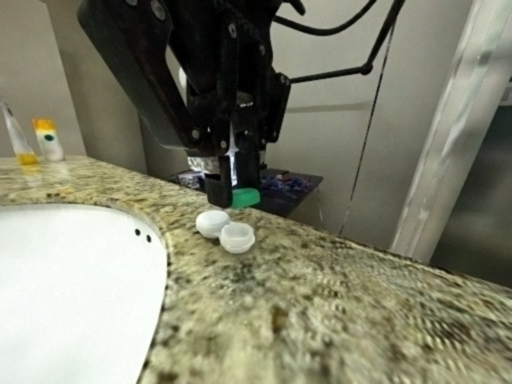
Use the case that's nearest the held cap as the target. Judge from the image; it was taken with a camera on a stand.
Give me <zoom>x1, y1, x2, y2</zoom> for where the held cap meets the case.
<zoom>190, 160, 290, 260</zoom>
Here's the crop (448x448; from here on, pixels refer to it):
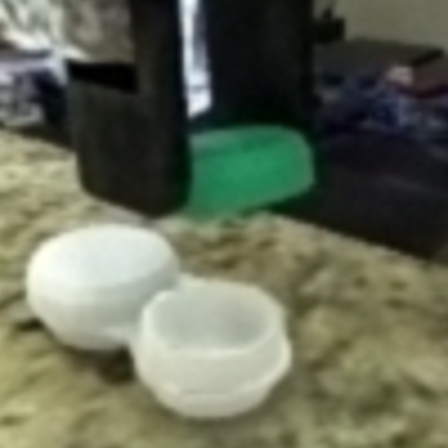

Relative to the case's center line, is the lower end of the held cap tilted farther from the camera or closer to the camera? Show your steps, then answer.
If it were straight, the held cap would be seen about 68° from end-on
It's seen about 78° from end-on
Its top leans 78 - 68 = 10° farther from the camera, so its lower end points closer to the camera
Answer: Closer

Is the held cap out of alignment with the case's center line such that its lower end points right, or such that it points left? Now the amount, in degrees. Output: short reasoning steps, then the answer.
Lower end at (228, 193)
10 mm back along its center line: (219, 139)
If it were straight, that would be at (228, 140)
The difference has a component of 9.4 px left
At about 5.62 px/mm, that's 9.4 / 5.62 = 1.7 mm
Its top leans asin(1.7 / 10) = 10° that way, so its lower end points right
Answer: Right, 10 degrees
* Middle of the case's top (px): (213, 314)
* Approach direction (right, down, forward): [-0.04, 0.95, 0.31]
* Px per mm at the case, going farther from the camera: 2.8
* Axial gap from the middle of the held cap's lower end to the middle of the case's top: 24.0 mm
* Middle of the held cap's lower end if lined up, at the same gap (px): (214, 196)
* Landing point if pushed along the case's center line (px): (226, 309)
